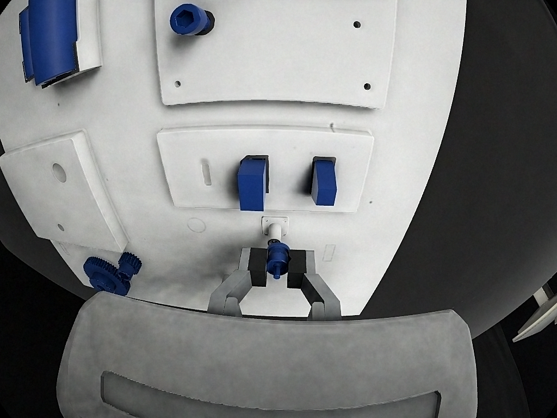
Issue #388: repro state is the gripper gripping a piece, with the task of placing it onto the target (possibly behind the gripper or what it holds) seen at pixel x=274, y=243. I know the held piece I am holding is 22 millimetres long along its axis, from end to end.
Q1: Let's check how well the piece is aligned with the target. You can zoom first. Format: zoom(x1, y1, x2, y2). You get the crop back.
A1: zoom(230, 220, 330, 320)
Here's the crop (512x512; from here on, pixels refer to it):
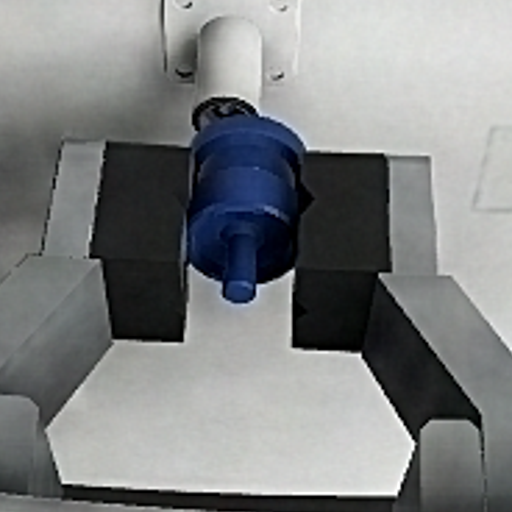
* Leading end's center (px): [247, 159]
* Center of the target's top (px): [225, 123]
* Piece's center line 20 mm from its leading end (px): [239, 280]
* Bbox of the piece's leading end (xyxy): [186, 111, 308, 203]
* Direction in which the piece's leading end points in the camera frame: [0.04, -0.51, 0.86]
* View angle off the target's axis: 47°
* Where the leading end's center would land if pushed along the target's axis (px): [248, 123]
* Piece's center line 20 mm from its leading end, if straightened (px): [242, 294]
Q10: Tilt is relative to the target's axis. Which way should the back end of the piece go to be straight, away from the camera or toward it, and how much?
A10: Away from the camera, 7 degrees.
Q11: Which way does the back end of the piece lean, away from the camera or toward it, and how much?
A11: Toward the camera, 7 degrees.
